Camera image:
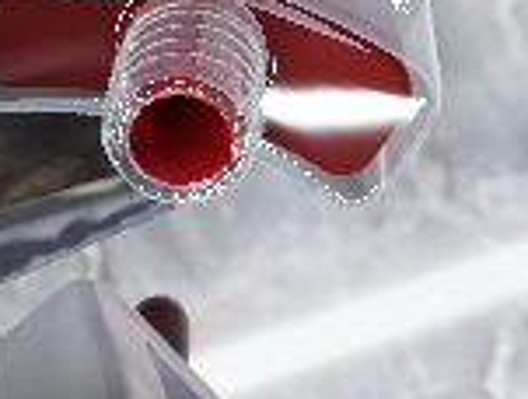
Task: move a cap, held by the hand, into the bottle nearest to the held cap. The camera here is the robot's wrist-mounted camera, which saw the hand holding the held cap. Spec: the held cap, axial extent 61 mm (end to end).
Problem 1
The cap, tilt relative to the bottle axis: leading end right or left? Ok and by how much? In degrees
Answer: Hard to tell from this view: somewhere between 19° left and 15° right. A closer look or another angle would help.

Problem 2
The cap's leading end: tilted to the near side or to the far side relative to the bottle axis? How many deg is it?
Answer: Hard to tell from this view: somewhere between 15° to the near side and 19° to the far side. A closer look or another angle would help.

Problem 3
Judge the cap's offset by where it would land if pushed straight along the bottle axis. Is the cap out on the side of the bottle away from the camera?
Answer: Yes

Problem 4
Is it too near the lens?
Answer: No

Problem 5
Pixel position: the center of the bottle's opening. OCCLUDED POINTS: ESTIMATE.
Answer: (180,141)

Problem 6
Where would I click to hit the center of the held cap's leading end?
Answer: (159,315)

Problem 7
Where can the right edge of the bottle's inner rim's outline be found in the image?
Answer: (230,147)

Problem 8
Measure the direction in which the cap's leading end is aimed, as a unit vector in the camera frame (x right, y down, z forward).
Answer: [-0.02, -0.46, 0.89]

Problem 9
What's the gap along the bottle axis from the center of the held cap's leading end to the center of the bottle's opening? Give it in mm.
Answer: 20.5 mm

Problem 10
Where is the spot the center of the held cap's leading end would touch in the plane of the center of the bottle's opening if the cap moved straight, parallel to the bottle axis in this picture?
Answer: (179,165)

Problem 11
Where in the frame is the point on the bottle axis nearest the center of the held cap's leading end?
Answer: (160,289)
